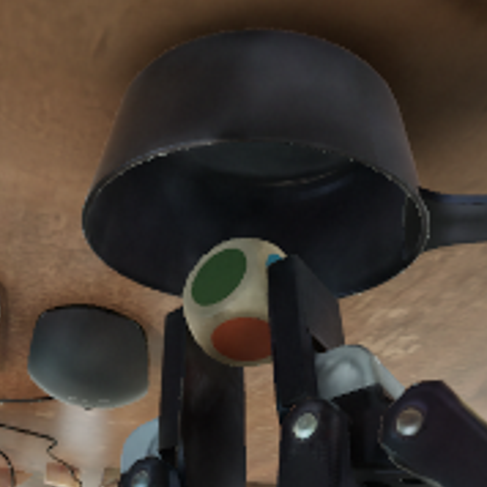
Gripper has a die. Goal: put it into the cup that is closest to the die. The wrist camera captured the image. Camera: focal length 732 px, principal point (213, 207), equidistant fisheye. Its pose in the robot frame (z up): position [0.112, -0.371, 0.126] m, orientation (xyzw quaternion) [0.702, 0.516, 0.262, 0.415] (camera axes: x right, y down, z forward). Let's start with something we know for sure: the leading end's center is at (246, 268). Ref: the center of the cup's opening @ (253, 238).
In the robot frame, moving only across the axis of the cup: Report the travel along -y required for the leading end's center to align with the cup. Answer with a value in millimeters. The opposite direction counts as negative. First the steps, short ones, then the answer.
Move right ≈ 1.5 mm, along [0.31, 0.95, 0.00]
Move farther from the camera ≈ 4.1 mm, along [0.95, -0.31, 0.00]
y: 1.5 × 0.95 + 4.1 × -0.31 = 0.2 mm
Answer: -0.2
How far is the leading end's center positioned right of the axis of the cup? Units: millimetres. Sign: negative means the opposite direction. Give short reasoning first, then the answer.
Leading end at (246, 268), cup at (253, 238)
Gap along the axis ≈ 10.3 mm
Pushed straight in, it lands at (248, 230)
Its miss has a component of 6.1 px left
Scale that way ≈ 4.13 px/mm
Offset = 6.1 / 4.13 = 1.5 mm
Answer: -1.5
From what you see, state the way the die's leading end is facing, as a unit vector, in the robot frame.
[0.28, -0.12, -0.95]
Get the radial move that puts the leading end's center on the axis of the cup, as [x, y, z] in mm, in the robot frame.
[4.3, 0.2, 0.0]
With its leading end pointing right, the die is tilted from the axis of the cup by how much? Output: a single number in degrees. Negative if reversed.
-1
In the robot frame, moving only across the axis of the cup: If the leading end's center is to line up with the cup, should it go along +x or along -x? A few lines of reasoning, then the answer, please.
Move right ≈ 1.5 mm, along [0.31, 0.95, 0.00]
Move farther from the camera ≈ 4.1 mm, along [0.95, -0.31, 0.00]
x: 1.5 × 0.31 + 4.1 × 0.95 = 4.4 mm
Answer: +x
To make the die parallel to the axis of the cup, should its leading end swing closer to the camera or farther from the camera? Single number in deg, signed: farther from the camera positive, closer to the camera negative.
-18
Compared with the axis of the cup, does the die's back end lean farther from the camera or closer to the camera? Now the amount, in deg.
18° closer
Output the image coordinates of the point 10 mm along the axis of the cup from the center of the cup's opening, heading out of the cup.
(252, 275)
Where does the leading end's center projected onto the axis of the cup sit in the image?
(252, 276)
